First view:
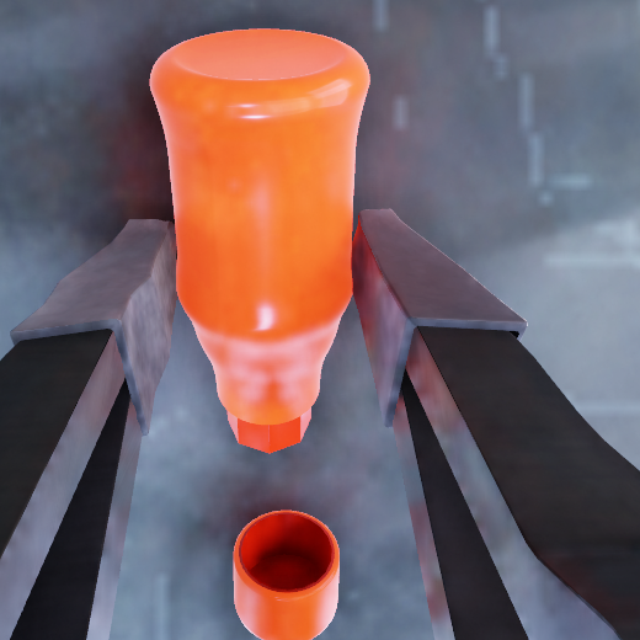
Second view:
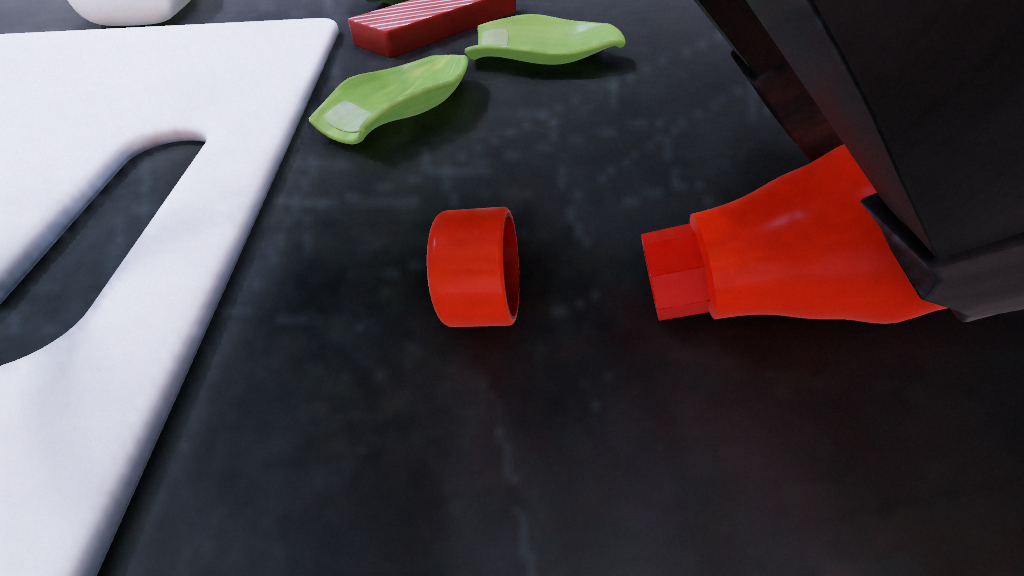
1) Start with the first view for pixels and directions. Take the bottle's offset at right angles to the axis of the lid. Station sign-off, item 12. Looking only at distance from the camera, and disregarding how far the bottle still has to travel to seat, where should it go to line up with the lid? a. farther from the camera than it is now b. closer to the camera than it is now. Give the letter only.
b
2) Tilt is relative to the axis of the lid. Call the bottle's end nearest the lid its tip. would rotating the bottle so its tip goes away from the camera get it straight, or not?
no
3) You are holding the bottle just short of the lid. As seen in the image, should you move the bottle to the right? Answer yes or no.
Yes
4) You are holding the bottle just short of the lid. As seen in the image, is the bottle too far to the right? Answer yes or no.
No
